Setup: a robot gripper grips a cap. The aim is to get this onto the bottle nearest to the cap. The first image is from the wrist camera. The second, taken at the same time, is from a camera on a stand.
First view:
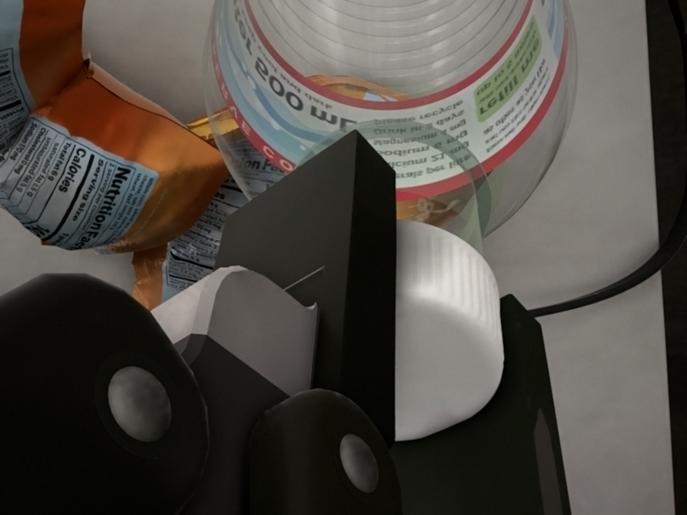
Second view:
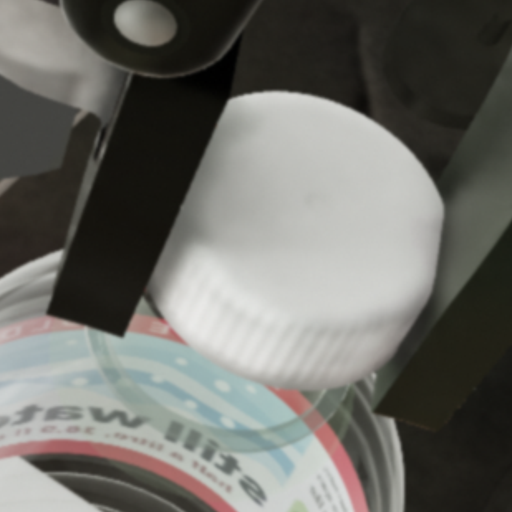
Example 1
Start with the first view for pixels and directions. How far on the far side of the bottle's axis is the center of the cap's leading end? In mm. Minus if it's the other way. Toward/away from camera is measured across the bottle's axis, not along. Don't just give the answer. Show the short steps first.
The first view: leading end at (386, 304), bottle at (387, 214)
The second view: leading end at (282, 268), bottle at (226, 329)
Let g be the gap along the axis, d the offset away from the first view's camera, and s the offset to the right in the first view
s ≈ -0.2 mm
In the first view it looks 11.1 mm out along the axis: 0.6 g + 0.8 d = 11.1
In the second view it looks 7.7 mm out along the axis: 0.6 g - 0.36 d + 0.72 s = 7.7
Solving: g = 14.8 mm, d = 2.8 mm
So: +2.8
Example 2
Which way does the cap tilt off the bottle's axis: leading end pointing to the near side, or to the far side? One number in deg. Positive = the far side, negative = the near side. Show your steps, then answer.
If it were straight, the cap would be seen about 44° from end-on
It's seen about 45° from end-on
Its back end leans 45 - 44 = 1° to the far side, so its leading end points to the near side
So: -1
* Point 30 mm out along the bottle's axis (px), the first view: (389, 385)
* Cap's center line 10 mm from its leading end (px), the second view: (313, 208)
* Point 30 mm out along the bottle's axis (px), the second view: (311, 148)
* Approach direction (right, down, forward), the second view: [-0.44, 0.49, 0.75]
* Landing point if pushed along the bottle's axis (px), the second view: (242, 349)
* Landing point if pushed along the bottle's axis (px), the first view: (386, 230)
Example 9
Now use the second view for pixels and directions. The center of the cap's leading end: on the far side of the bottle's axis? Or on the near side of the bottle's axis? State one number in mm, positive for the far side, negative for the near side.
-1.4
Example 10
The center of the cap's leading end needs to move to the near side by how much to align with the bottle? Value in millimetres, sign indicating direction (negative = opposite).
-1.4
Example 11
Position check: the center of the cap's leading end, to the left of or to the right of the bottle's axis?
Right
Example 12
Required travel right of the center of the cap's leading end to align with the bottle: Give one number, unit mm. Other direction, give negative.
-2.4
